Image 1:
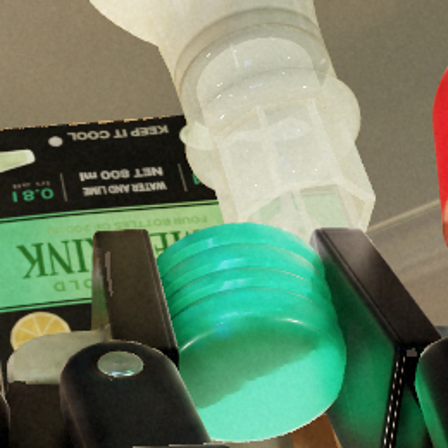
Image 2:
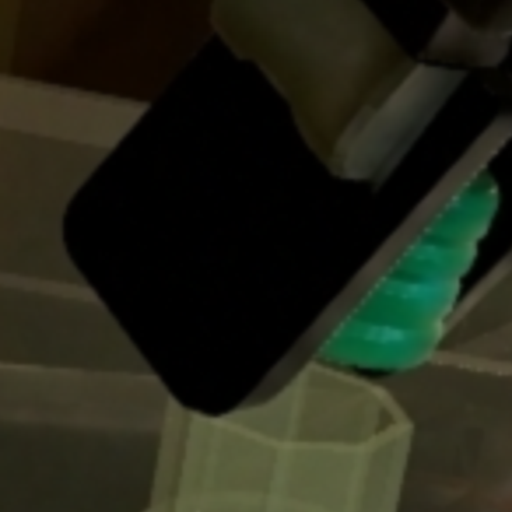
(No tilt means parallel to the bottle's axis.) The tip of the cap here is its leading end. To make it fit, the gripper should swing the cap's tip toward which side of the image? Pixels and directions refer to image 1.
Left
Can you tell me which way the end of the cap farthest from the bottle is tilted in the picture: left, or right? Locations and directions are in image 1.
Left
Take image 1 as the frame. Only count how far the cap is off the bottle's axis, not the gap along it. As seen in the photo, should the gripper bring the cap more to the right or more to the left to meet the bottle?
It should bring it more to the right.
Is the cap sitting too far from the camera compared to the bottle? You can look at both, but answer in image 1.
Yes
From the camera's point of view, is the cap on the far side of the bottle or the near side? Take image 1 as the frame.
The far side
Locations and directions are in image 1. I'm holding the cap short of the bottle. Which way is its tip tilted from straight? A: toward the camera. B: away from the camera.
B
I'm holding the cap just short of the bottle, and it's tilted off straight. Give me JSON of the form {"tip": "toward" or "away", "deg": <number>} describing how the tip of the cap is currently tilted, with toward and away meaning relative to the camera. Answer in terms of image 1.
{"tip": "away", "deg": 11.5}
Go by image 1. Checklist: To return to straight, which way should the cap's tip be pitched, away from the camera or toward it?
The tip should be pitched 11.5° toward the camera.
